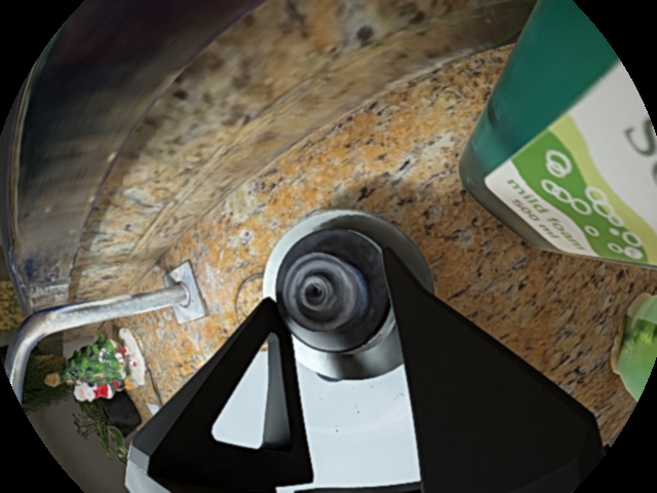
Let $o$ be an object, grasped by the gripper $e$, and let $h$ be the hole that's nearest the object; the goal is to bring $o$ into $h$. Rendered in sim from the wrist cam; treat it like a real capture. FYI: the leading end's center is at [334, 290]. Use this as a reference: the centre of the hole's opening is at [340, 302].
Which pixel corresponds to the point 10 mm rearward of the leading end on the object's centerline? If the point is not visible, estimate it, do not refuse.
[324, 291]

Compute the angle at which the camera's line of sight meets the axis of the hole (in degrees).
22

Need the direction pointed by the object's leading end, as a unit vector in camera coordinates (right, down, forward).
[0.38, 0.13, 0.92]

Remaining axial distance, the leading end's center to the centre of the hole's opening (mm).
8 mm

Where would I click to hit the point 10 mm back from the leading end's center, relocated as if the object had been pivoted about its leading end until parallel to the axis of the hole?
[326, 296]

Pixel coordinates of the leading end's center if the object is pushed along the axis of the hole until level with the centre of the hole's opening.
[339, 286]

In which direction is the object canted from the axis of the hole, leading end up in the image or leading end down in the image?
Down

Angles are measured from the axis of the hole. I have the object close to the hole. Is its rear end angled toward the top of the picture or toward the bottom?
Top

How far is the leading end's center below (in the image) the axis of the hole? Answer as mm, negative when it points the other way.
-7

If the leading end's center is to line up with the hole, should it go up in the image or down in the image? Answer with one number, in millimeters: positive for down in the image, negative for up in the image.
+7

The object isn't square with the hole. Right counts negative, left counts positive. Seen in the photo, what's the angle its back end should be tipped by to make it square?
-4°

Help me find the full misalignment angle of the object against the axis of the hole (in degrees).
11
